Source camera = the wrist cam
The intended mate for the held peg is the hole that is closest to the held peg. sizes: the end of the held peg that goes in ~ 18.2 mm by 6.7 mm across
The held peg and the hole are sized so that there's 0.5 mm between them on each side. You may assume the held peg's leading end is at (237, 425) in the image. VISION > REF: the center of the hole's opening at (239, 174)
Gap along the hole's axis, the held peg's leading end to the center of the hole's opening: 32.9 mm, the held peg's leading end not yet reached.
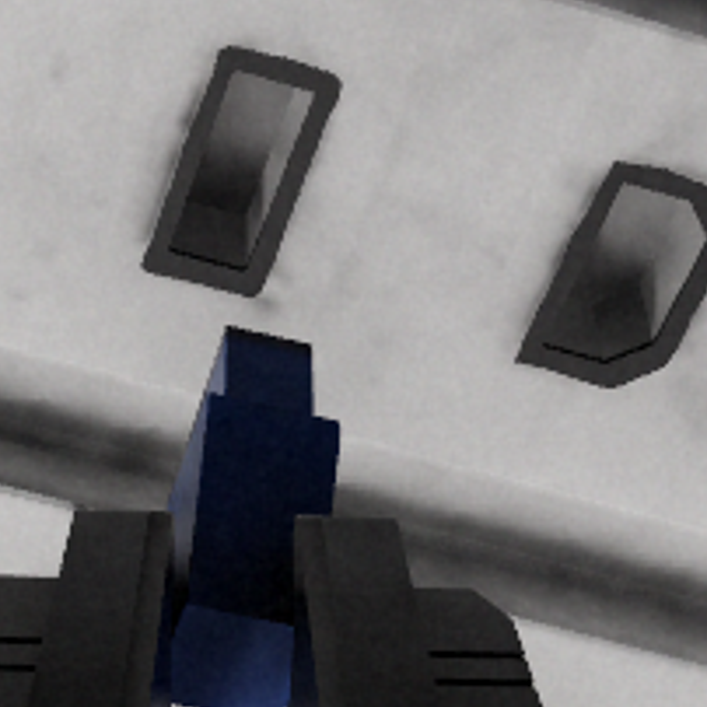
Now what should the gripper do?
Tilt the held peg's rear end 3 degrees nearer to the camera, pivoting on its leading end. Turn it 3 degrees clockwise, as seen from its rear end. Shift the held peg 3.0 mm nearer to the camera. Then push it straight in.
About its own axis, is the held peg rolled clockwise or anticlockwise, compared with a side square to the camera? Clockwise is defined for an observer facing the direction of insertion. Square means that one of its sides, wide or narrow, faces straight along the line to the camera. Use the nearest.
Clockwise
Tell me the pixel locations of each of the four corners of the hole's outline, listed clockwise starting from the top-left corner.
(232, 68), (317, 92), (246, 273), (165, 251)
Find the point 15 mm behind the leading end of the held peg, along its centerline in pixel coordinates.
(235, 557)
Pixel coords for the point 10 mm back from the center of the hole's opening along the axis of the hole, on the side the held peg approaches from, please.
(239, 234)
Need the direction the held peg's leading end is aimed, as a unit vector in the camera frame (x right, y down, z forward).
[0.05, -0.63, 0.78]
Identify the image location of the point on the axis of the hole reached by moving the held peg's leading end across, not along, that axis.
(239, 394)
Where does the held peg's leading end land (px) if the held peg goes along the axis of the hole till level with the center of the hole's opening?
(238, 203)
